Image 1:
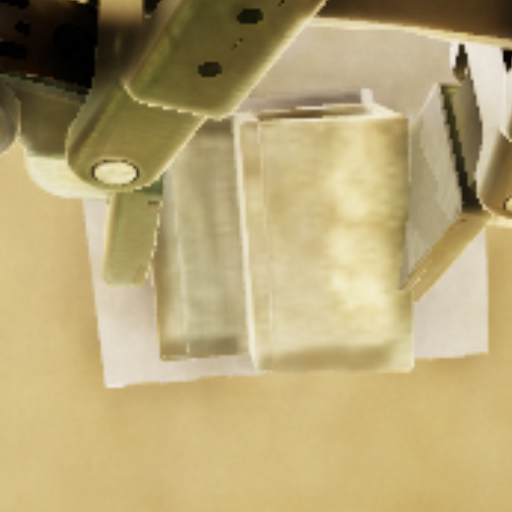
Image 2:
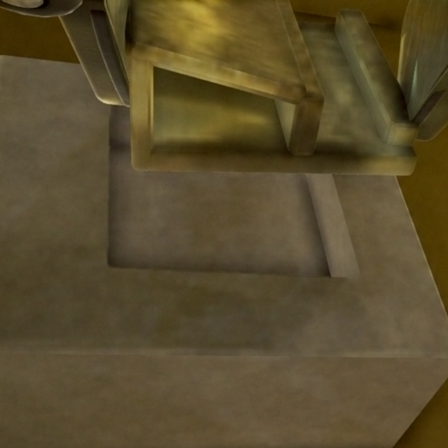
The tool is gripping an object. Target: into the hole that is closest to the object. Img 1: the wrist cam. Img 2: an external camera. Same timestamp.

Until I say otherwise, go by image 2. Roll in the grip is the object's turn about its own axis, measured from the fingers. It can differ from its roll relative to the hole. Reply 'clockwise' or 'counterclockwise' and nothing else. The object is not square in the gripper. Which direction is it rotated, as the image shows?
counterclockwise

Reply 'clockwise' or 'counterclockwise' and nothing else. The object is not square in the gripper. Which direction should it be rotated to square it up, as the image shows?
clockwise

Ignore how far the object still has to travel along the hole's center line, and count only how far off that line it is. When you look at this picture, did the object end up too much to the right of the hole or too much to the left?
right

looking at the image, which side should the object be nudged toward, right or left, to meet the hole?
left

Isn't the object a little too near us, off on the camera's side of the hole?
No

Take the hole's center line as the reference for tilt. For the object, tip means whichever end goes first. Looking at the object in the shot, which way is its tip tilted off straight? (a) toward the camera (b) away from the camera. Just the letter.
a

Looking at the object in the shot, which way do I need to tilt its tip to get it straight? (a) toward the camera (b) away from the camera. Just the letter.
b

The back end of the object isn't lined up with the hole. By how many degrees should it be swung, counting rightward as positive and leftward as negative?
+6°

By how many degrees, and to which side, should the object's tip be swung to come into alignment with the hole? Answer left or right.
6 degrees, left

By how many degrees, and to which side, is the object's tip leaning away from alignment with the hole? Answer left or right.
6 degrees, right
